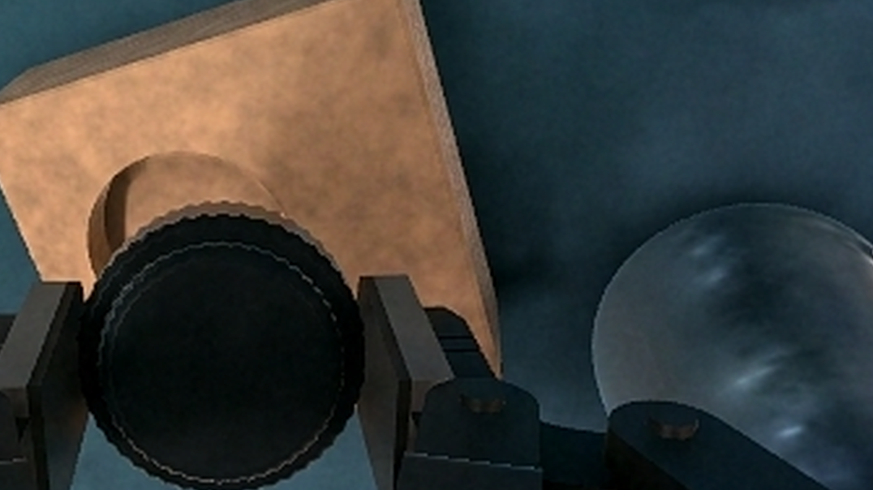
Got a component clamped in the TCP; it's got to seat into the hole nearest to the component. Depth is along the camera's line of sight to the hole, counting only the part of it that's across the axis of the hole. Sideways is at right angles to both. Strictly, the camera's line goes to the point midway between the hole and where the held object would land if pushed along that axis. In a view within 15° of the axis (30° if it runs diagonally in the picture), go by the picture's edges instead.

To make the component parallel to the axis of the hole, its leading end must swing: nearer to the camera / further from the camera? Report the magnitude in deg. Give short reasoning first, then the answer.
Leading end at [222, 333]
20 mm back along its center line: [222, 369]
If it were straight, that would be at [195, 402]
The difference has a component of 36.7 px nearer to the camera
At about 6.05 px/mm, that's 36.7 / 6.05 = 6.1 mm
Its tail end leans asin(6.1 / 20) = 18° that way, so its leading end points further from the camera
=> Nearer, 18 degrees
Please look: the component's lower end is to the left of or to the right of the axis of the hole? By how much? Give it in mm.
Right, 11.2 mm
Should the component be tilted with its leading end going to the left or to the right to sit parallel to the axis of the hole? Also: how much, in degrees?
Right, 4 degrees
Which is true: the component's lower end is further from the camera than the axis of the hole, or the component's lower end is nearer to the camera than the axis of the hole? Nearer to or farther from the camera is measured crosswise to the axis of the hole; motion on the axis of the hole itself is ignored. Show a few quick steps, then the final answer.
Leading end at [222, 333], hole at [188, 252]
Gap along the axis ≈ 49.2 mm
Pushed straight in, it lands at [269, 212]
Its miss has a component of 69.8 px nearer to the camera
Scale that way ≈ 4.56 px/mm
Offset = 69.8 / 4.56 = 15.3 mm
=> Nearer
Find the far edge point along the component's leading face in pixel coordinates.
[170, 449]
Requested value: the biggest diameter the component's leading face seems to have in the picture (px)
269 px
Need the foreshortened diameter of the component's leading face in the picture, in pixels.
259 px
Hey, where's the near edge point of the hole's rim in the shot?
[229, 161]
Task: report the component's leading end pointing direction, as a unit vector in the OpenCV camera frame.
[0.01, -0.24, 0.97]
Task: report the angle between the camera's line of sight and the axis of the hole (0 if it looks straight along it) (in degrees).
28 degrees
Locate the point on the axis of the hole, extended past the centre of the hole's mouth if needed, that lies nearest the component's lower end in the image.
[123, 377]
